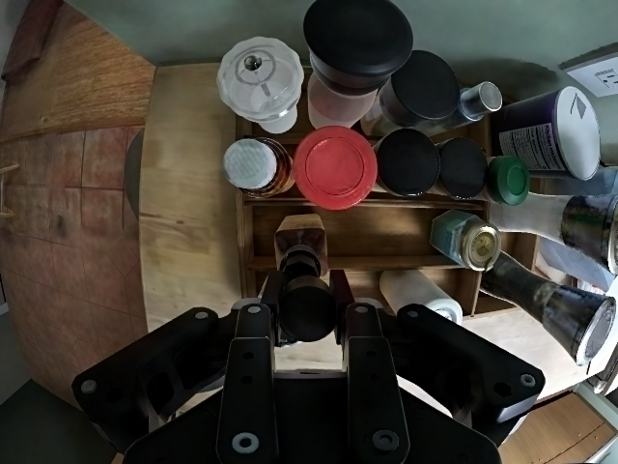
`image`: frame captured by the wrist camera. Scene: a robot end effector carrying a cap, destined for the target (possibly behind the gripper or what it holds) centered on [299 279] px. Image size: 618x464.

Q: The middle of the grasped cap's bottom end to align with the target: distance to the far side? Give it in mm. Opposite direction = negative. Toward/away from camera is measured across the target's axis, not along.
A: -4.0
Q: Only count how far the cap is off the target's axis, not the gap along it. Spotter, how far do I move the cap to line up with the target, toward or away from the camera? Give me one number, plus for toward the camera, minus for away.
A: +4.0 mm
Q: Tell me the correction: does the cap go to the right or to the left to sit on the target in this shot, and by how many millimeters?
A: To the left, 4.2 millimeters
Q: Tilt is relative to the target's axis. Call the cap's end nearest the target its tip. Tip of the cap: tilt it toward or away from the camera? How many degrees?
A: Toward, 5°
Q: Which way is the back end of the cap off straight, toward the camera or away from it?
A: Toward the camera, by 5°.
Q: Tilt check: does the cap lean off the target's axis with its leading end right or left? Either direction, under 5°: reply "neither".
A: neither
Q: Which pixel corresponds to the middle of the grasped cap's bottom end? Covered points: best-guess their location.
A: (307, 300)
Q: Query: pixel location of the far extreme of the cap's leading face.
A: (306, 323)
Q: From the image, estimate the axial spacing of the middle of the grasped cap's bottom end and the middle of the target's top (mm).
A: 18.9 mm
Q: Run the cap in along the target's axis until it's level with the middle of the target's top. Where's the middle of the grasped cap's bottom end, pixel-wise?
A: (307, 286)
